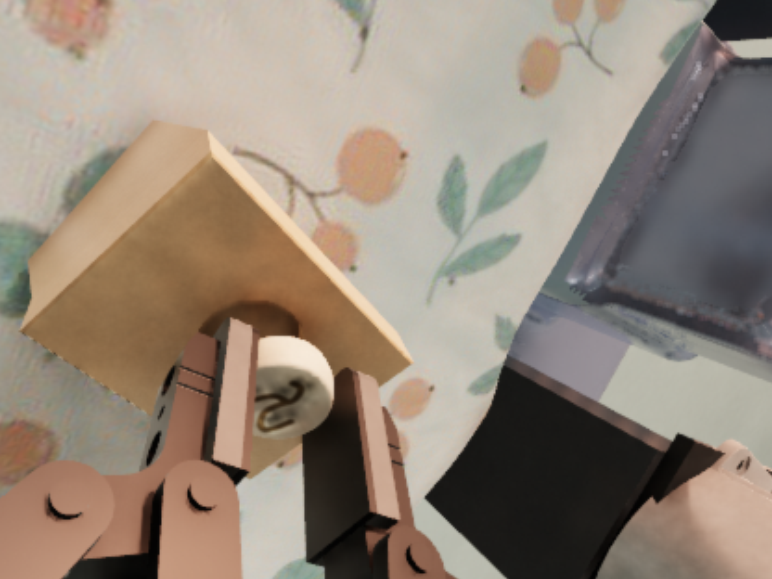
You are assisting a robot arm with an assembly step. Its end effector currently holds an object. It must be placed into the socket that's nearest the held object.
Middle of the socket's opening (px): (250, 346)
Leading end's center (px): (278, 373)
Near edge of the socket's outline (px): (239, 301)
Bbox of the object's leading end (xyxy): [227, 333, 329, 410]
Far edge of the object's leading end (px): (285, 409)
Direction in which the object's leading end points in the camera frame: [-0.05, -0.60, 0.80]
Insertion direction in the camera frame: [-0.17, -0.57, 0.81]
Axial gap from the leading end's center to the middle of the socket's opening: 12.3 mm
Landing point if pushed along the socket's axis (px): (271, 342)
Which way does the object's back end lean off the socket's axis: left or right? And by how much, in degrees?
7° left
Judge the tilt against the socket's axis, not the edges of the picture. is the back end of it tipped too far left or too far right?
left
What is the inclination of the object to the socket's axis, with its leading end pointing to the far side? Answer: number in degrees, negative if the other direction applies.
-1
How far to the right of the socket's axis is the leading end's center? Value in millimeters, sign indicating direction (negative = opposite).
5.3
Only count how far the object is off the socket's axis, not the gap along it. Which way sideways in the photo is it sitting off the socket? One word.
right
